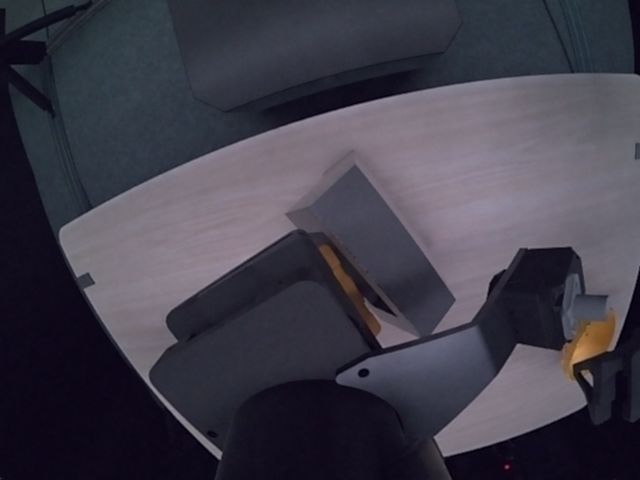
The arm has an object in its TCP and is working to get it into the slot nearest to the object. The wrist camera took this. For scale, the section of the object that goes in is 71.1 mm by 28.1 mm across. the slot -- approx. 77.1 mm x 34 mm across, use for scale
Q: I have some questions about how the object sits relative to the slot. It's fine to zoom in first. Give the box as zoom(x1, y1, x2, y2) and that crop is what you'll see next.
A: zoom(270, 210, 430, 370)
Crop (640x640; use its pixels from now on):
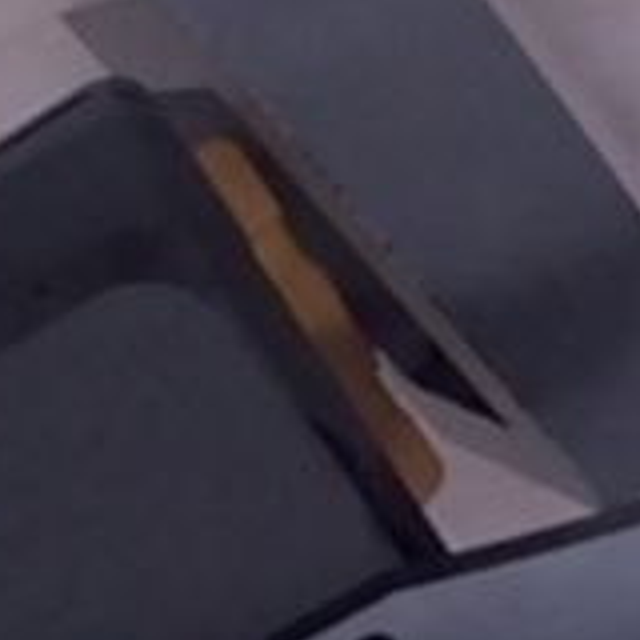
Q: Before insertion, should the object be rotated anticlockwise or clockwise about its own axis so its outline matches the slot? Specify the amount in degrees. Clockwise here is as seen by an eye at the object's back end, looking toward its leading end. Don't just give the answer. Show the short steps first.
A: Across its leading end, its midline runs from [189, 140] to [402, 464]
Matched to the slot, that would run from [190, 140] to [402, 464]
So it's rolled about 0°
So: 0 deg
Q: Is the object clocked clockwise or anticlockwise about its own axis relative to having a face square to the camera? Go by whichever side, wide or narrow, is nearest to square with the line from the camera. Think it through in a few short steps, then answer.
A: Across its leading end, its midline runs from [189, 140] to [402, 464]
Square to the camera, that would run from [158, 164] to [448, 460]
So it's rolled about 24° clockwise
So: clockwise
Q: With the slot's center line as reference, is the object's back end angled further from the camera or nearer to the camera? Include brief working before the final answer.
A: If it were straight, the object would be seen about 80° from end-on
It's seen about 64° from end-on
Its back end leans 80 - 64 = 16° nearer to the camera, so its leading end points further from the camera
So: nearer
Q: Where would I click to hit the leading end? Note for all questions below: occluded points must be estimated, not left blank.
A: [302, 312]
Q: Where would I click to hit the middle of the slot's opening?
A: [328, 260]
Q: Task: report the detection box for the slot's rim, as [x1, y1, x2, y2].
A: [142, 87, 515, 432]
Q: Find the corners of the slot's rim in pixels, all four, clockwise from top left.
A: [142, 89], [213, 87], [515, 432], [412, 388]
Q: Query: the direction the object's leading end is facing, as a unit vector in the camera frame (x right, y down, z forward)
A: [0.68, -0.55, 0.48]
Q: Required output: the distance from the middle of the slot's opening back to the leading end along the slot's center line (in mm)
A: 8.8 mm
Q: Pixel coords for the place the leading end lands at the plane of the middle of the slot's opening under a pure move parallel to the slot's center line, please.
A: [338, 274]
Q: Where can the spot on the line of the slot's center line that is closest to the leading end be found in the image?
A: [292, 299]
